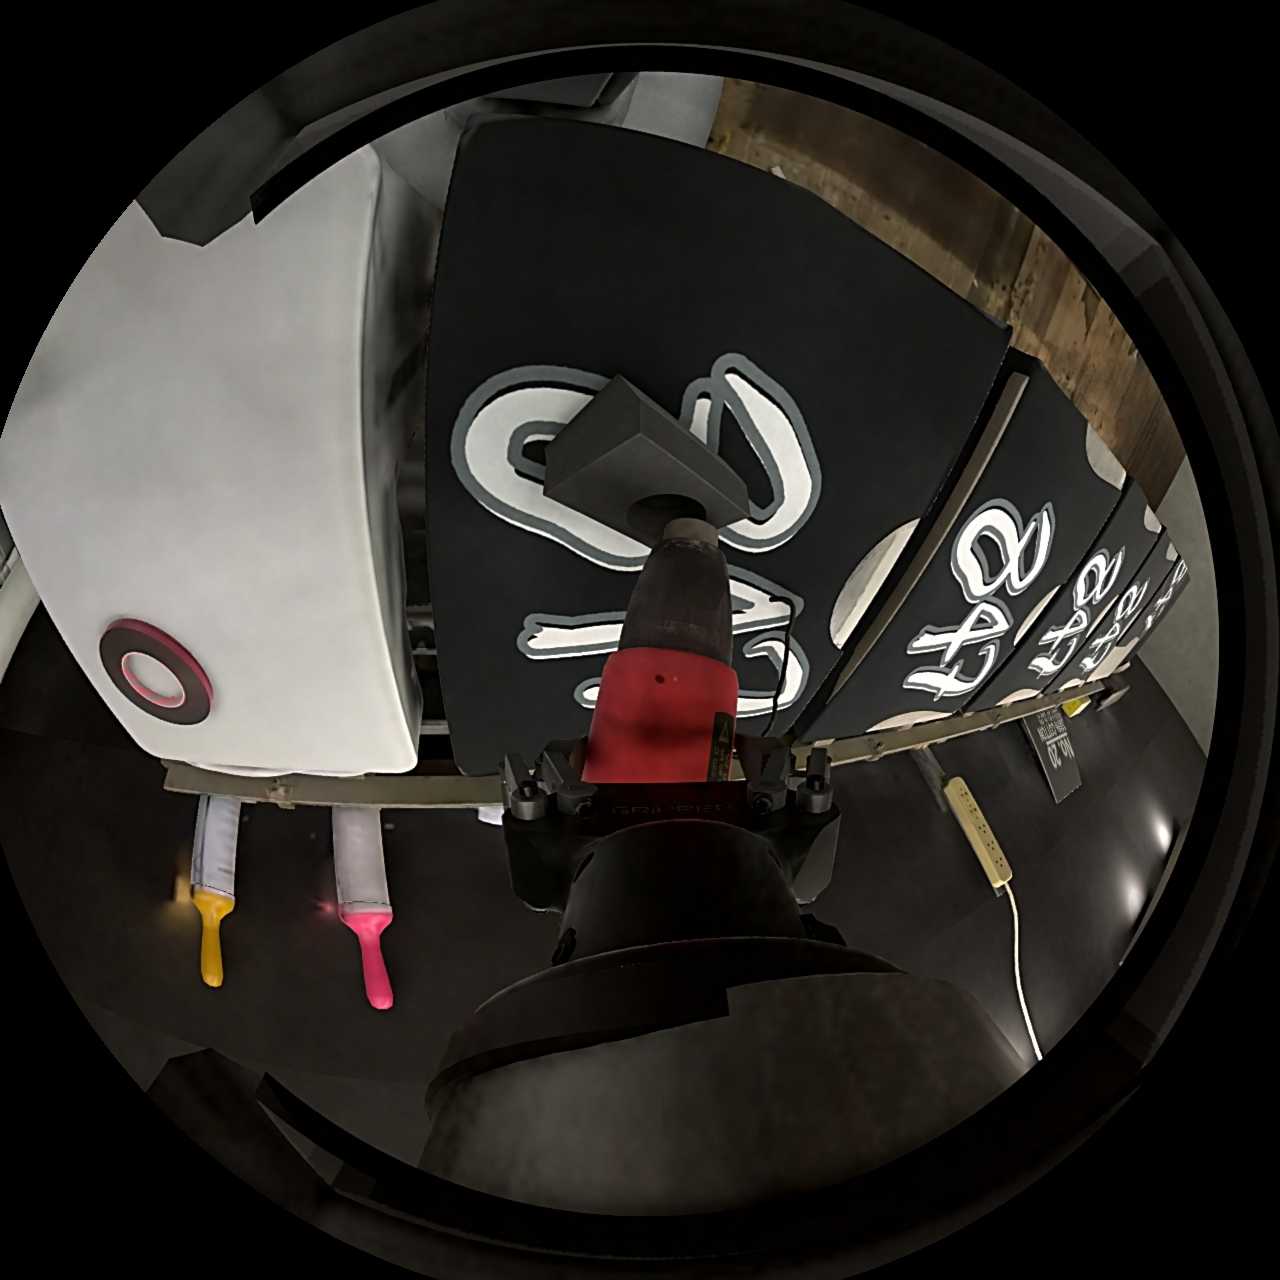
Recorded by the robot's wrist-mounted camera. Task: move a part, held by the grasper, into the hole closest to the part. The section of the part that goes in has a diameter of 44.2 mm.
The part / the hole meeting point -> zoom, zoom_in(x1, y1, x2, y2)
zoom_in(460, 410, 850, 800)
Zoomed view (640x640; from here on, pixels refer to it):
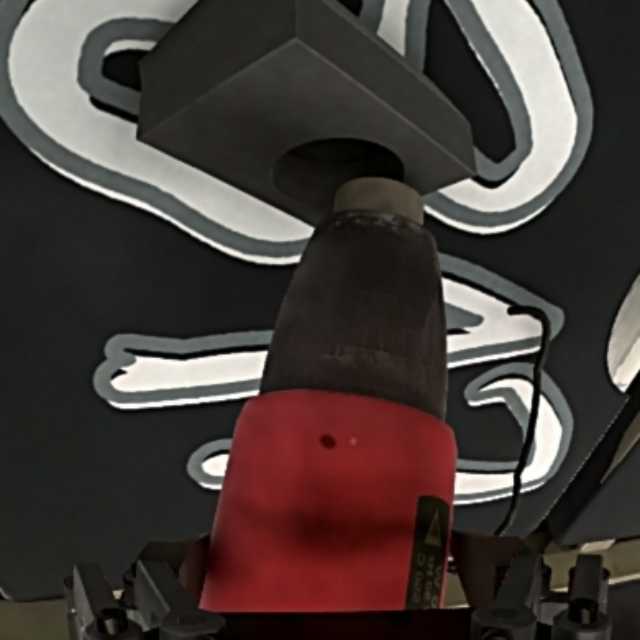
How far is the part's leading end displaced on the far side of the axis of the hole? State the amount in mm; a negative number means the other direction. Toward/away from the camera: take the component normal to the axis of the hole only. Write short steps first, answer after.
Leading end at (380, 199), hole at (338, 175)
Gap along the axis ≈ 4.5 mm
Pushed straight in, it lands at (379, 189)
Its miss has a component of 15.8 px to the far side
Scale that way ≈ 1.44 px/mm
Offset = 15.8 / 1.44 = 11.0 mm
=> 11.0
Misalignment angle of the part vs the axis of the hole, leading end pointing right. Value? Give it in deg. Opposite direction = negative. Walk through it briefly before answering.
Leading end at (380, 199)
50 mm back along its center line: (362, 329)
If it were straight, that would be at (387, 330)
The difference has a component of 24.9 px left
At about 3.0 px/mm, that's 24.9 / 3.0 = 8.3 mm
Its rear end leans asin(8.3 / 50) = 10° that way, so its leading end points right
=> 10
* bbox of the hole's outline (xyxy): [271, 137, 404, 207]
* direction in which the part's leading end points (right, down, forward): [0.16, -0.95, 0.27]
